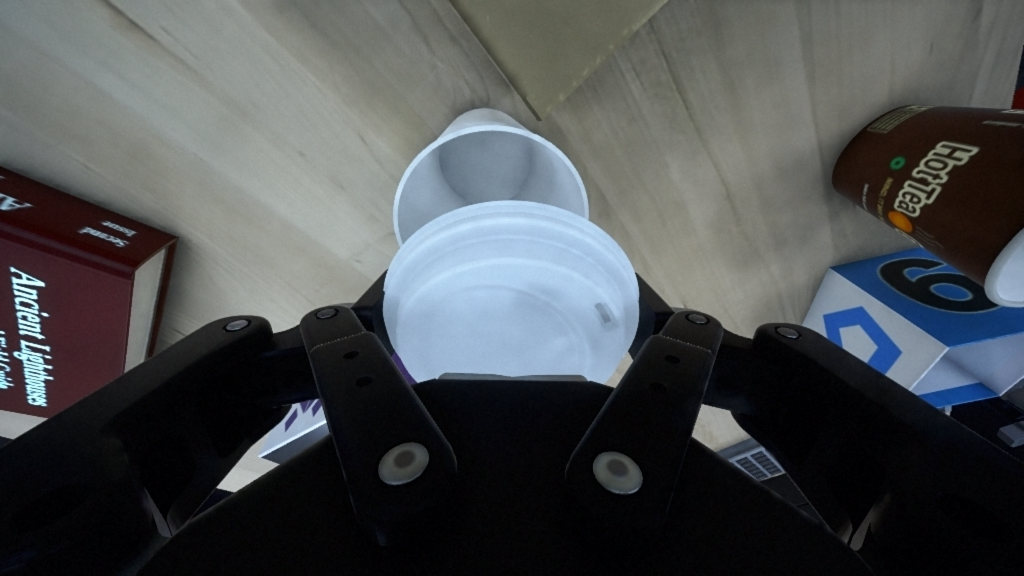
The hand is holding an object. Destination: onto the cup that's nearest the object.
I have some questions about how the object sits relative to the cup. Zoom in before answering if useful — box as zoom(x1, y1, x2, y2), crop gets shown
zoom(220, 10, 680, 470)
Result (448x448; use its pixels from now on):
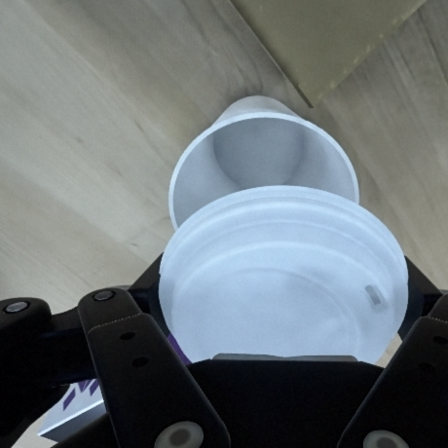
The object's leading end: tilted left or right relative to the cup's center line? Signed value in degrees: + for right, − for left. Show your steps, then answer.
Leading end at (283, 301)
10 mm back along its center line: (283, 322)
If it were straight, that would be at (286, 322)
The difference has a component of 3.1 px left
At about 3.14 px/mm, that's 3.1 / 3.14 = 1.0 mm
Its rear end leans asin(1.0 / 10) = 6° that way, so its leading end points right
Answer: +6
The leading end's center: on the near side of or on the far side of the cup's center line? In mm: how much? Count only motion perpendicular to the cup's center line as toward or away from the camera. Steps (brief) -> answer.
Leading end at (283, 301), cup at (266, 214)
Gap along the axis ≈ 37.6 mm
Pushed straight on, it lands at (275, 241)
Its miss has a component of 28.4 px to the far side
Scale that way ≈ 2.07 px/mm
Offset = 28.4 / 2.07 = 13.7 mm
Answer: 13.7 mm to the far side
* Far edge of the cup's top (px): (275, 285)
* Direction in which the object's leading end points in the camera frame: [0.01, -0.61, 0.79]
